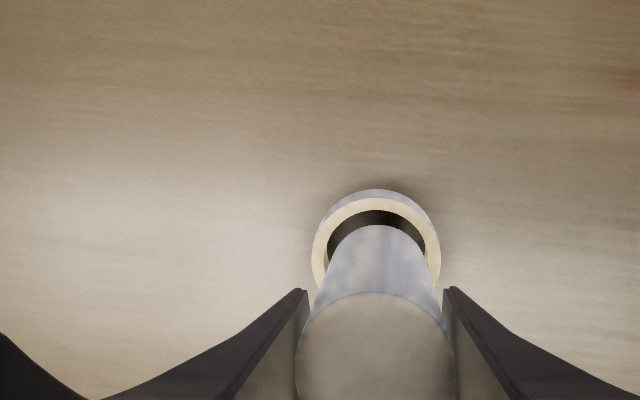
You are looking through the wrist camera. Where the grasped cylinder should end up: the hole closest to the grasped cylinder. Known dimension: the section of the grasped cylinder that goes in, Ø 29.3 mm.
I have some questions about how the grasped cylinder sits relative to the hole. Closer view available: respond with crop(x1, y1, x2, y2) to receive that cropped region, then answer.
crop(240, 70, 570, 400)
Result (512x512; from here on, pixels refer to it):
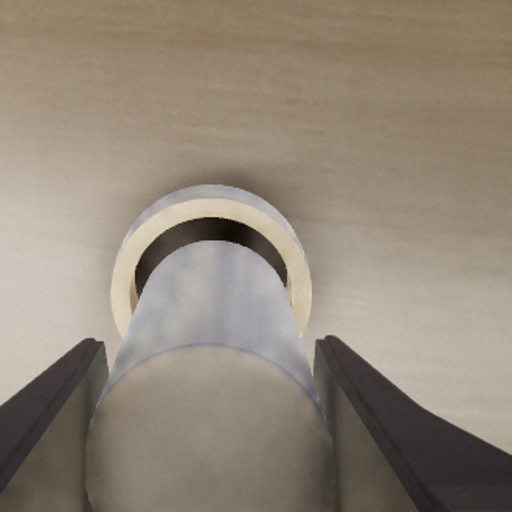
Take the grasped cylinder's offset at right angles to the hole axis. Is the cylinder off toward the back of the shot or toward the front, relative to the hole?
Toward the back
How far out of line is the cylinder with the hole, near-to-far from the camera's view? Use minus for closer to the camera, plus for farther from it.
+1.7 mm
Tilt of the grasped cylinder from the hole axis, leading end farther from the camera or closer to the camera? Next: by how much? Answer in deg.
5° farther
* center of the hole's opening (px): (210,296)
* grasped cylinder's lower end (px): (214,313)
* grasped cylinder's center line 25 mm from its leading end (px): (213,343)
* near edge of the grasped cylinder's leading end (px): (212,239)
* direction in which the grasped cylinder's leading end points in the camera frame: [0.09, -0.11, 0.99]
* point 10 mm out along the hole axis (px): (211,310)
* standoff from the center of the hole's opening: 6.3 mm
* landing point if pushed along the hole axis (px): (214,304)
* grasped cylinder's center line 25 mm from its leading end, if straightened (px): (215,356)
